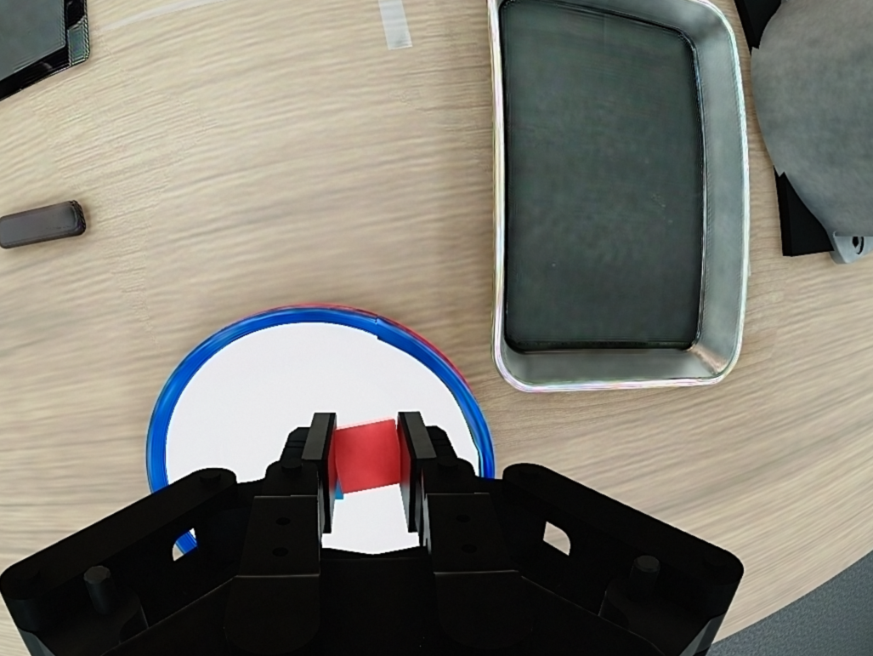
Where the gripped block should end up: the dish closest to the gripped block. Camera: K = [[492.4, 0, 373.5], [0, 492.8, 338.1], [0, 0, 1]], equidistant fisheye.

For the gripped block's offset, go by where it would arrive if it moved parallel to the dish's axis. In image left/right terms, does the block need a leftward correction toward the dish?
Yes
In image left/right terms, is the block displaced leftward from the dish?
No
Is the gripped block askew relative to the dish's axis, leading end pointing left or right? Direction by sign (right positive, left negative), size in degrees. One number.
2
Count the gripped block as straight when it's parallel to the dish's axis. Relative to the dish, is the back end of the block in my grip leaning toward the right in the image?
No
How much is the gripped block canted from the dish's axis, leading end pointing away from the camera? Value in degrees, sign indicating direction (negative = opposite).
17
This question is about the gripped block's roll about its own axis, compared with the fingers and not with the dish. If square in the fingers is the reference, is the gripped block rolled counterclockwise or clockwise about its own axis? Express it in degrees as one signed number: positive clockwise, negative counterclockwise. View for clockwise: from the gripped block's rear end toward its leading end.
-10
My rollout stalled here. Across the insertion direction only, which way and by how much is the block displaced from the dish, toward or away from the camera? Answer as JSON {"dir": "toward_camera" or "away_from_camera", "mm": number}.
{"dir": "toward_camera", "mm": 27}
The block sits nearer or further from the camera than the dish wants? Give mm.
Nearer, 27 mm.
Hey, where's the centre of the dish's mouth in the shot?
(315, 489)
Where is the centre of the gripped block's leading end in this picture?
(367, 450)
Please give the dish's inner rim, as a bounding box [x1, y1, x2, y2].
[151, 313, 489, 617]
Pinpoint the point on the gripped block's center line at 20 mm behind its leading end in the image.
(367, 457)
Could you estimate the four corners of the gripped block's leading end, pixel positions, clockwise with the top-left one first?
(333, 427), (391, 416), (402, 472), (344, 483)
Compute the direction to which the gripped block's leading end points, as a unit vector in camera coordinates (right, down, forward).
[-0.01, 0.12, 0.99]
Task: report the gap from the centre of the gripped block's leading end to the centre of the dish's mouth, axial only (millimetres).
18 mm
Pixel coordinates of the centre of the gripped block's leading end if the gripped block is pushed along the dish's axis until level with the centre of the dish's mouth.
(367, 431)
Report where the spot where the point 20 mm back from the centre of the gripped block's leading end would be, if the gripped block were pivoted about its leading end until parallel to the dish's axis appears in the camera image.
(368, 476)
